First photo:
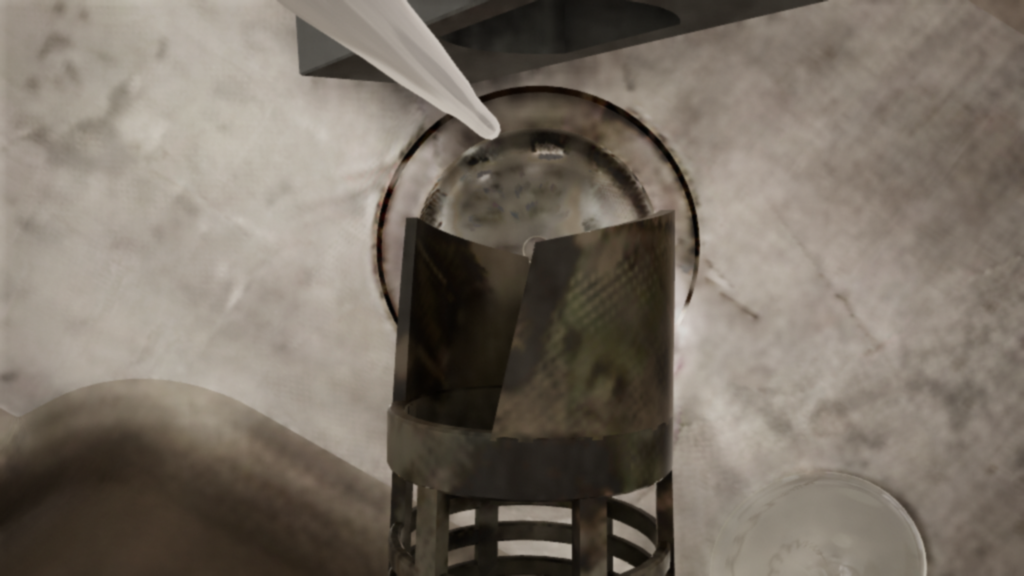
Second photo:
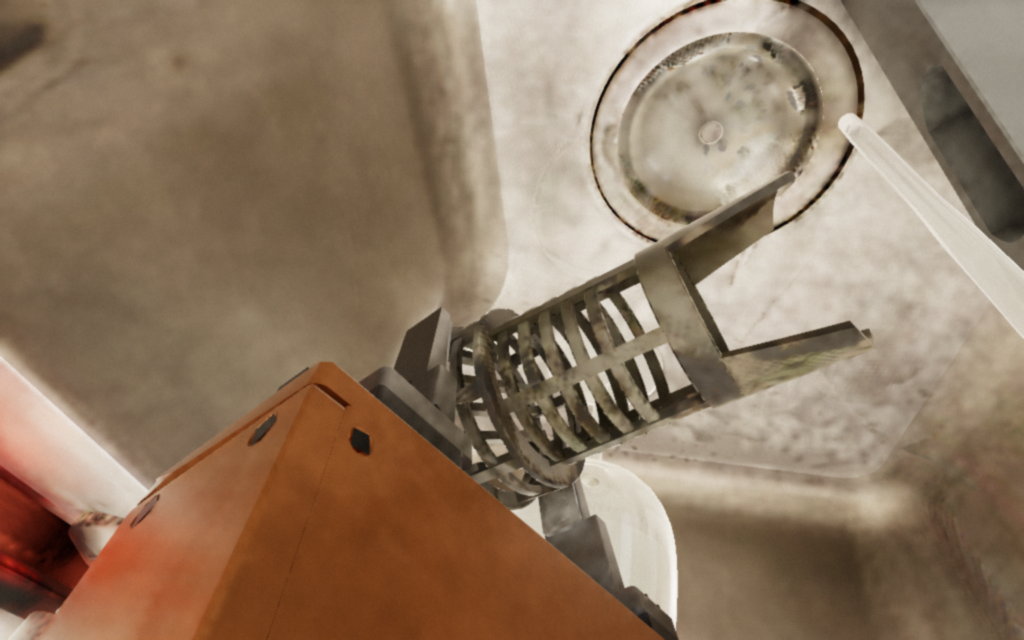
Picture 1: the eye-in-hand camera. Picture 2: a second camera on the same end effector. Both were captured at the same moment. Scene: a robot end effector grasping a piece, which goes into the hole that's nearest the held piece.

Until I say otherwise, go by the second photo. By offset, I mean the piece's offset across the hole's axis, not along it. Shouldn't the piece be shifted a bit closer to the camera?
No
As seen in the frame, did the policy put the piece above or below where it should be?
Below
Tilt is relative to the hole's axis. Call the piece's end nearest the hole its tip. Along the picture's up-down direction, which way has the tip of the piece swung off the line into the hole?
Upward
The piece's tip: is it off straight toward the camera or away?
Away, by 8°.
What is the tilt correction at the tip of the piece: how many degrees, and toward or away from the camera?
8° toward the camera
